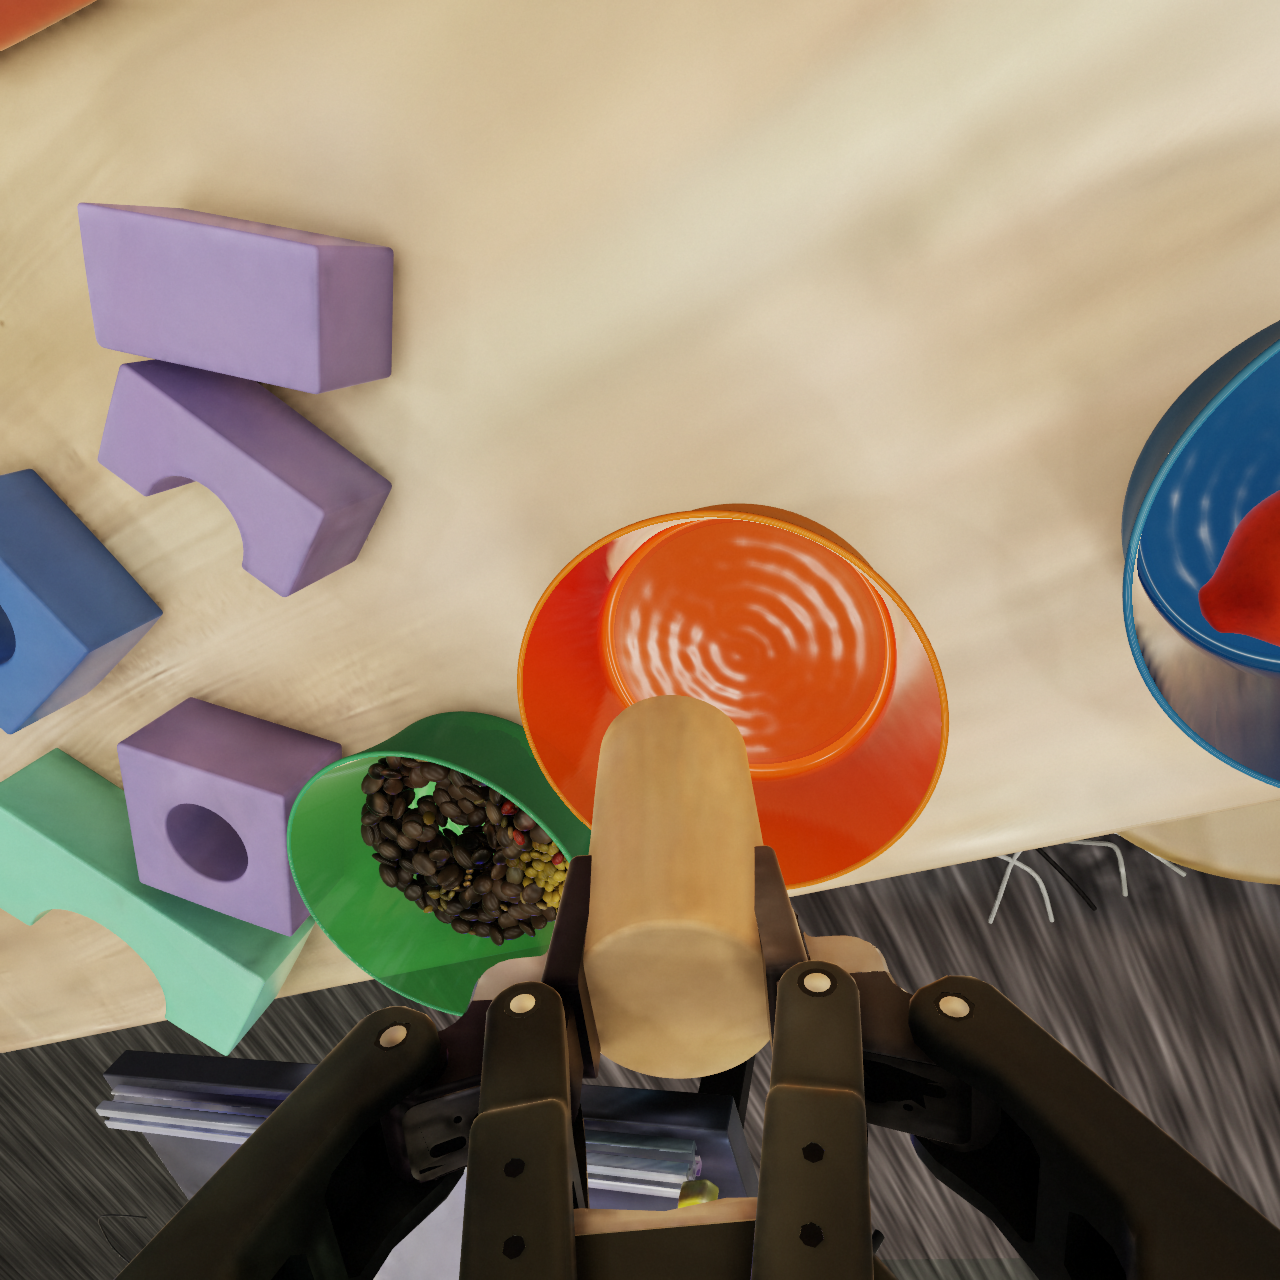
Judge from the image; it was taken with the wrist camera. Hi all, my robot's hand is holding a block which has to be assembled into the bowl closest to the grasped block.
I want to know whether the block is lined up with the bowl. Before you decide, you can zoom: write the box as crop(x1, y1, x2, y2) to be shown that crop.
crop(350, 450, 1090, 1190)
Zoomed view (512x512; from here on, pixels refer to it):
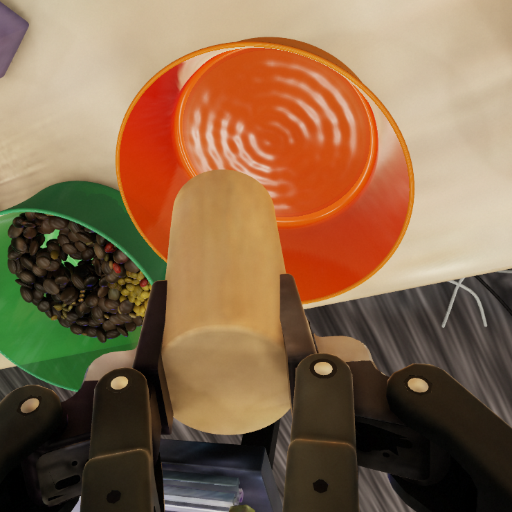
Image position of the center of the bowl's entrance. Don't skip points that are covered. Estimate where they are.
[255, 188]
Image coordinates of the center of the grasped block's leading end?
[223, 212]
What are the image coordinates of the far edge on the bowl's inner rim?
[213, 289]
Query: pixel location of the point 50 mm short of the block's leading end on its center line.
[221, 307]
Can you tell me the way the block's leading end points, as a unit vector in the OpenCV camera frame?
[0.05, -0.43, 0.90]
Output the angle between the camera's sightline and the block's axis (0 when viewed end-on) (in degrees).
34°
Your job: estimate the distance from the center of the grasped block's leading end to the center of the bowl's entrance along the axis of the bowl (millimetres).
18.7 mm
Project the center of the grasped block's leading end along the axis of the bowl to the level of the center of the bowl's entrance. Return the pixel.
[234, 187]
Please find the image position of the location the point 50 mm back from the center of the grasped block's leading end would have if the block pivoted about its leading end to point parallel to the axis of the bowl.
[184, 303]
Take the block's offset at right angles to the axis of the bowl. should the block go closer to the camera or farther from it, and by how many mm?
closer to the camera, 3.4 mm
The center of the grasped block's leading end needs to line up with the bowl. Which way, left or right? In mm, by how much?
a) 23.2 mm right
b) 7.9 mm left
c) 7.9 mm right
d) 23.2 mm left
c
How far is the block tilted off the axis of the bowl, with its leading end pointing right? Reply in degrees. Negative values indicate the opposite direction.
-12
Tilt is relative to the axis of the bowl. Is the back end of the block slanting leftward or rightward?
It slants rightward.
